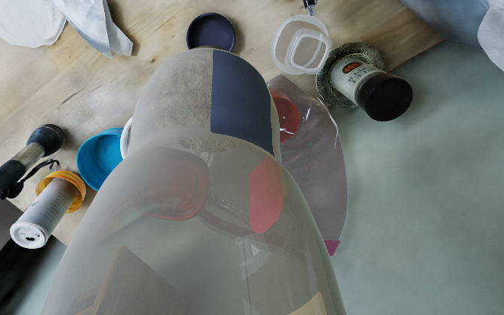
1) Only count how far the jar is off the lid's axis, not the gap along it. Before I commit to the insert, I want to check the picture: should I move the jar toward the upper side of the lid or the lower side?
Move it toward the upper side in the picture.

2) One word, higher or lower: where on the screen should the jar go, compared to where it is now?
higher

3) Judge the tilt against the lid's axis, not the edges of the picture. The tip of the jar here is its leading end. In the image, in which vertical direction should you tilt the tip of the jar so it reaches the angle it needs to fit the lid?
Down

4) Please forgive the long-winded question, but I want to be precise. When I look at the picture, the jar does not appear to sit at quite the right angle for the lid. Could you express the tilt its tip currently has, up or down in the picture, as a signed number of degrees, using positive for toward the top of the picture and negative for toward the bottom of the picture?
+9°

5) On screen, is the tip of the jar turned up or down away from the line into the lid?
up
